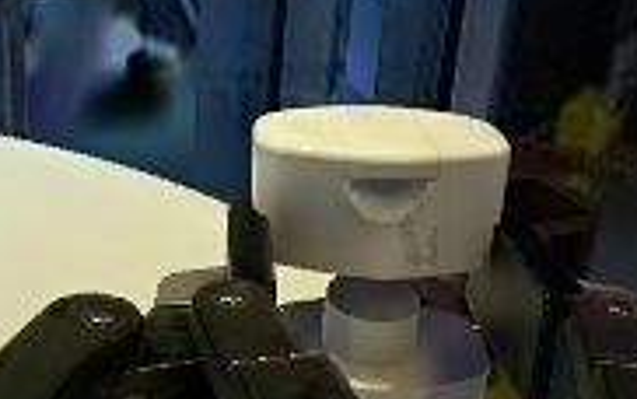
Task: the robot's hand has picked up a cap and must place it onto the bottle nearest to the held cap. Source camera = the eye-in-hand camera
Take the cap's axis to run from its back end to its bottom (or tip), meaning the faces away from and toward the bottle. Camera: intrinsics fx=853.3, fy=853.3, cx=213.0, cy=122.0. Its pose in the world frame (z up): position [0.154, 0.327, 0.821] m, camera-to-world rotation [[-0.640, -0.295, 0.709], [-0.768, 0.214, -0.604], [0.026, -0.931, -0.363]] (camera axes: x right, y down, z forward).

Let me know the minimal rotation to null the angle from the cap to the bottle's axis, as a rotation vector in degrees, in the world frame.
[-2, -3, 0]
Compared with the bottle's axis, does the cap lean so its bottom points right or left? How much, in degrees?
right, 1°
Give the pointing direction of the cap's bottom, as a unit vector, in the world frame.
[-0.05, 0.03, -1.00]
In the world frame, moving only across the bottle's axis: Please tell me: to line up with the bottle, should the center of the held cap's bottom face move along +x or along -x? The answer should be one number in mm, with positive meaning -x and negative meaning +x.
3.8
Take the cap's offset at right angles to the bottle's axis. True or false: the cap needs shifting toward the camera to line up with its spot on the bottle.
True
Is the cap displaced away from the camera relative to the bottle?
Yes
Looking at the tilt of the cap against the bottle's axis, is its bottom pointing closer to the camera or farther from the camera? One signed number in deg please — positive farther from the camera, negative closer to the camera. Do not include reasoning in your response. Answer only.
-3
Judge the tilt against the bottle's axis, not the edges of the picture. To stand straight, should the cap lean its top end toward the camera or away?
toward
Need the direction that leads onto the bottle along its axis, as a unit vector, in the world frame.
[0.00, 0.00, -1.00]
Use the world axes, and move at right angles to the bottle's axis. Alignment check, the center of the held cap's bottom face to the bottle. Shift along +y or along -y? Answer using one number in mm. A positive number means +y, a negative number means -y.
2.3
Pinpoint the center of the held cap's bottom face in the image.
(369, 241)
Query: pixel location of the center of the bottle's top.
(372, 294)
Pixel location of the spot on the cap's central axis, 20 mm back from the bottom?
(377, 144)
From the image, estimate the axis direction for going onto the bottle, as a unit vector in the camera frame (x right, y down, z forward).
[-0.03, 0.93, 0.36]
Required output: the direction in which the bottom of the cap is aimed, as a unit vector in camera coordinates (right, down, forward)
[-0.02, 0.95, 0.31]
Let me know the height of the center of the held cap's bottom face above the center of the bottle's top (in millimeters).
9.1 mm
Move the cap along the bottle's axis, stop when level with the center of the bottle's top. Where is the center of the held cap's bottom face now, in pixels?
(365, 282)
